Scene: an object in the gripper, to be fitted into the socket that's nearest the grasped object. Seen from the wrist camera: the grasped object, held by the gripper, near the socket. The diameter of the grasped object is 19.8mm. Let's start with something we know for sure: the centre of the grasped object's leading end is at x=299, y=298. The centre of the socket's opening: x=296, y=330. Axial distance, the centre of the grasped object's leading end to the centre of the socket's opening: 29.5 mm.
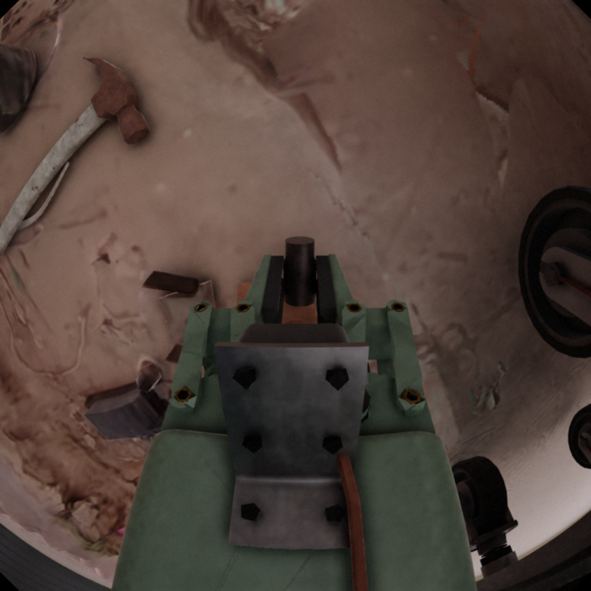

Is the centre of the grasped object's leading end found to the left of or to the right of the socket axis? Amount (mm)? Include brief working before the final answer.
Leading end at x=299, y=298, socket at x=296, y=330
Gap along the axis ≈ 29.5 mm
Pushed straight in, it lands at x=299, y=332
Its miss has a component of 3.1 px right
Scale that way ≈ 1.43 px/mm
Offset = 3.1 / 1.43 = 2.2 mm
Answer: 2.2 mm right

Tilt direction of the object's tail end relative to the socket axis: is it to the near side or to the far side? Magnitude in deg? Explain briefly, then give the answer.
Leading end at x=299, y=298
30 mm back along its center line: x=299, y=253
If it were straight, that would be at x=300, y=257
The difference has a component of 4.7 px to the far side
At about 0.85 px/mm, that's 4.7 / 0.85 = 5.5 mm
Its tail end leans asin(5.5 / 30) = 11° that way, so its leading end points to the near side
Answer: 11° to the far side

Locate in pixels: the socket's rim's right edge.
x=311, y=330

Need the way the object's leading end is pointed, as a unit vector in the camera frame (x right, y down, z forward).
[0.01, 0.89, 0.45]
